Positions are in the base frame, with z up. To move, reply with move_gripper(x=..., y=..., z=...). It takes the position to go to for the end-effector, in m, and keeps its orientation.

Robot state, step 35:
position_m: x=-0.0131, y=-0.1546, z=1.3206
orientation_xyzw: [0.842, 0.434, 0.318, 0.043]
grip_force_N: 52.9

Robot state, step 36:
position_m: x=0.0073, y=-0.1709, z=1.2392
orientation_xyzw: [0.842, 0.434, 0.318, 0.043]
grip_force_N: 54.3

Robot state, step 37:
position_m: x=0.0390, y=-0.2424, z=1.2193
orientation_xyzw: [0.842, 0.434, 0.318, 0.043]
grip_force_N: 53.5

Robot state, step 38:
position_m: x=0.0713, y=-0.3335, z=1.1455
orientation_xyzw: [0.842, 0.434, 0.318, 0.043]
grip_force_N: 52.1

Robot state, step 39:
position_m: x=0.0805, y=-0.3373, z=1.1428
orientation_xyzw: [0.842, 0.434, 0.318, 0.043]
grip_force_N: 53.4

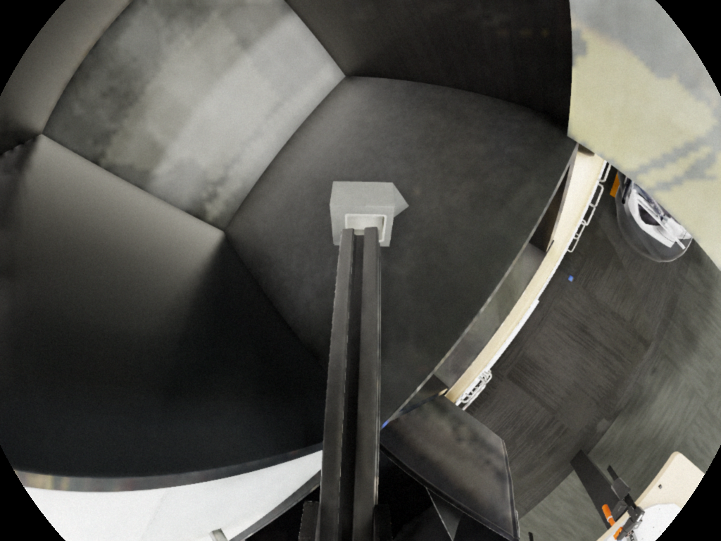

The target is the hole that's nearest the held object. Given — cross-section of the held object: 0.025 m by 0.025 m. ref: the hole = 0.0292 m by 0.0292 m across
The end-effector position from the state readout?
x=0.0805, y=-0.3373, z=1.1428

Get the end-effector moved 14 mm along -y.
move_gripper(x=0.0805, y=-0.3513, z=1.1428)

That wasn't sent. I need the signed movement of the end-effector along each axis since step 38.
x=0.0092, y=-0.0038, z=-0.0027

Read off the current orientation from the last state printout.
[0.842, 0.434, 0.318, 0.043]
